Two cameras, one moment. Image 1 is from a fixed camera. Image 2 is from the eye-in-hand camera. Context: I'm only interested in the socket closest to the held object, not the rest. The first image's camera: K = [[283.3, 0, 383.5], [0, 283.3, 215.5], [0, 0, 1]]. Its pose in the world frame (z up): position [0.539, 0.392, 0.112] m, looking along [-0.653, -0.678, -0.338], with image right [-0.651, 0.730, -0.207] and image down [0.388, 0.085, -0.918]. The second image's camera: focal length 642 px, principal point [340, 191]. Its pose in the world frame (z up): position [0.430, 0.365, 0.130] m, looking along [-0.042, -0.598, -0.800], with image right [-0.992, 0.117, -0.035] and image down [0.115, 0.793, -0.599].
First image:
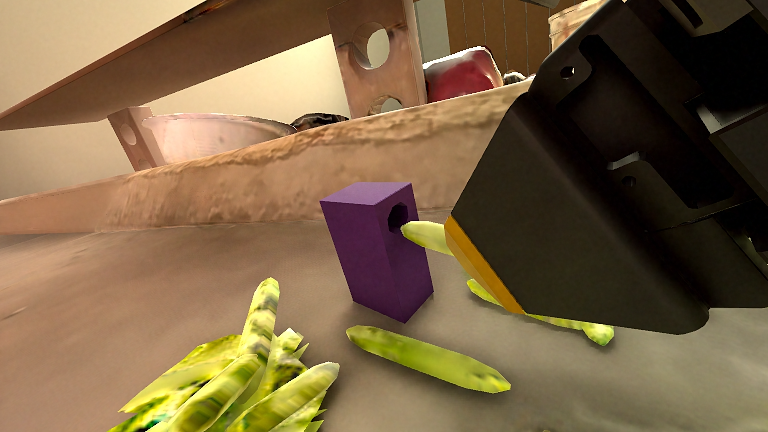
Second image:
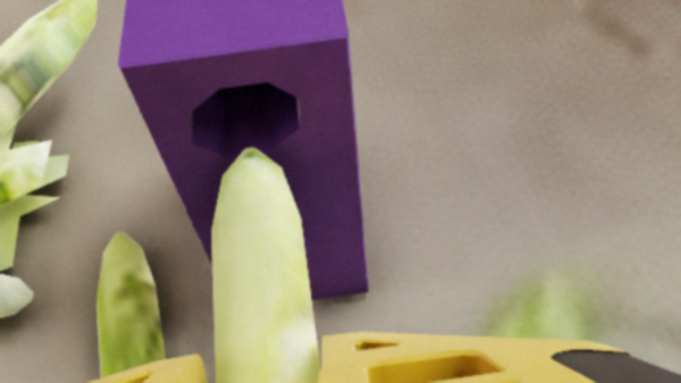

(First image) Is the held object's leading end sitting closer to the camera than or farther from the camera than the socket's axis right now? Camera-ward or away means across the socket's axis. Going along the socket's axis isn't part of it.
farther

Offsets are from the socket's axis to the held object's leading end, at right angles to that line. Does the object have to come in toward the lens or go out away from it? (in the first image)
in
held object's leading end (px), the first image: [401, 227]
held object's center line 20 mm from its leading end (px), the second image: [259, 268]
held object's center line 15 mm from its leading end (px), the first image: [426, 234]
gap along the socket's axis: 1 mm

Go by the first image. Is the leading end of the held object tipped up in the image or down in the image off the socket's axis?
up

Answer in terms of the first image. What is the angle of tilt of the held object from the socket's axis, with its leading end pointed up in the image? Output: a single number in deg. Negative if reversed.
+5.5
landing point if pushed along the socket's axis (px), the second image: [249, 145]

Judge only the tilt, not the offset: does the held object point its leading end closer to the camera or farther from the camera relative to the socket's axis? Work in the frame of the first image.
closer

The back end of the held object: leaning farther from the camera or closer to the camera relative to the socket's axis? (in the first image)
farther

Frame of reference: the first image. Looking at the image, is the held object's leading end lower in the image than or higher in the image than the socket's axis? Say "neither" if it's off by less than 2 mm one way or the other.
lower
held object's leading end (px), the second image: [249, 150]
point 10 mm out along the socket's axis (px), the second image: [247, 174]
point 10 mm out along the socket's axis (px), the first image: [413, 219]
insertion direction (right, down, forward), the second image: [-0.12, -0.79, 0.60]
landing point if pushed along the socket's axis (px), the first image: [400, 227]
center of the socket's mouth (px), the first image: [398, 218]
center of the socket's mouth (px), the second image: [245, 122]

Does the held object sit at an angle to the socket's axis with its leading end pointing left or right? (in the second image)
left

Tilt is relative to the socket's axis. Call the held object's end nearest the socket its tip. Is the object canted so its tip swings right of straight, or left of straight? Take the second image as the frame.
Left
